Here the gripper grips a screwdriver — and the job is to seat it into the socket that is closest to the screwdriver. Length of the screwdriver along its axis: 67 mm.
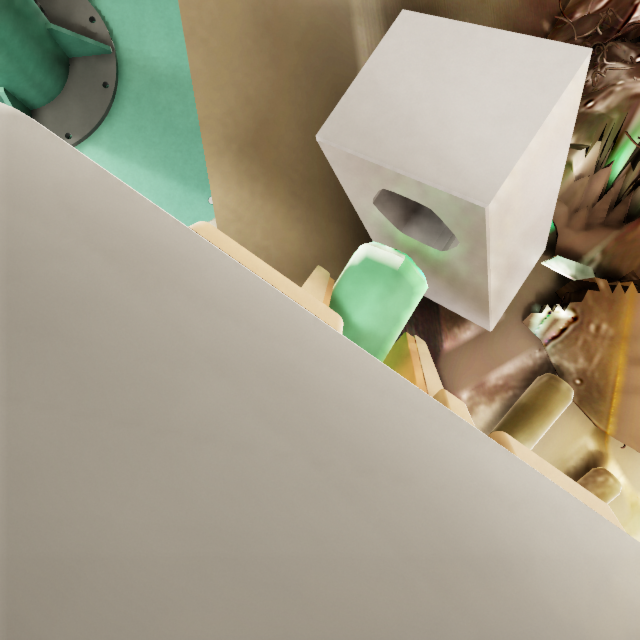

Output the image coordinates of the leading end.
(395, 262)
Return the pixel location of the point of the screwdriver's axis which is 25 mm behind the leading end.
(350, 332)
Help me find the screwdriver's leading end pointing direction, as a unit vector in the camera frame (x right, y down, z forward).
[0.53, -0.82, 0.23]
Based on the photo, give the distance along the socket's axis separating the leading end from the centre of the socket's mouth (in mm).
6.2 mm
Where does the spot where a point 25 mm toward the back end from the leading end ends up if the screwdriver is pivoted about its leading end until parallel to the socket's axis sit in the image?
(347, 333)
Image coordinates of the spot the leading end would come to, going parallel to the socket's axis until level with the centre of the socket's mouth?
(406, 244)
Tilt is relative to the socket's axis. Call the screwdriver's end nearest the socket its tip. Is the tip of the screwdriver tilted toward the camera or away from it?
away
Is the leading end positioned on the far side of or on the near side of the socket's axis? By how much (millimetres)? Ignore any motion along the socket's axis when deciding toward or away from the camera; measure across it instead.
far side, 19.6 mm
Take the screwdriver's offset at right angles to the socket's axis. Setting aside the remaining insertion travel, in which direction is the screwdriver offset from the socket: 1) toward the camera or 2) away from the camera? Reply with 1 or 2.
2
